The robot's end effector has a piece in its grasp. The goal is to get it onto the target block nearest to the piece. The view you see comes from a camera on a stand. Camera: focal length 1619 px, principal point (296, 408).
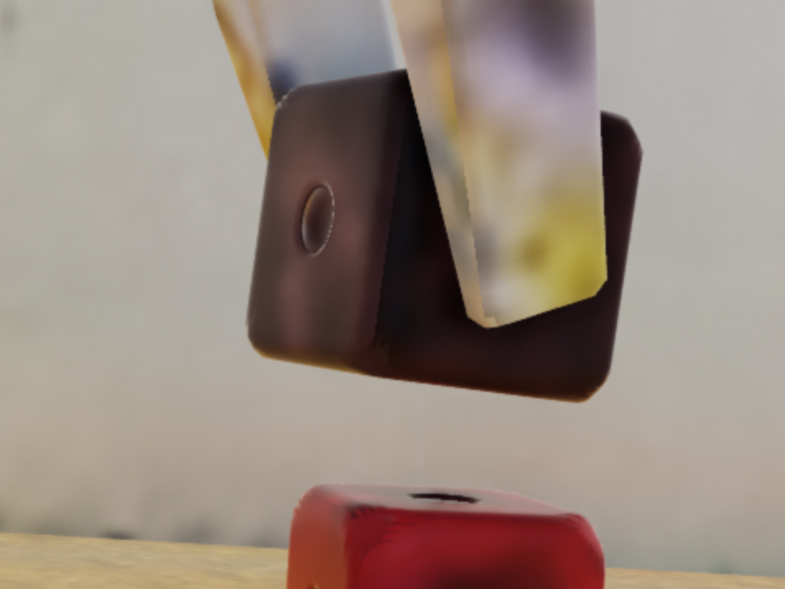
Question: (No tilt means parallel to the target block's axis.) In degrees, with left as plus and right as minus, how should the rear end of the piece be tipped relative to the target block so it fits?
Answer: +3.9°
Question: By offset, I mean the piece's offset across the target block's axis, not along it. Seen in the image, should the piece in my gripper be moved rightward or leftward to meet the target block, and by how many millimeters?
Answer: Rightward, 4.5 mm
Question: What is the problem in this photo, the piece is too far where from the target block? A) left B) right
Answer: A
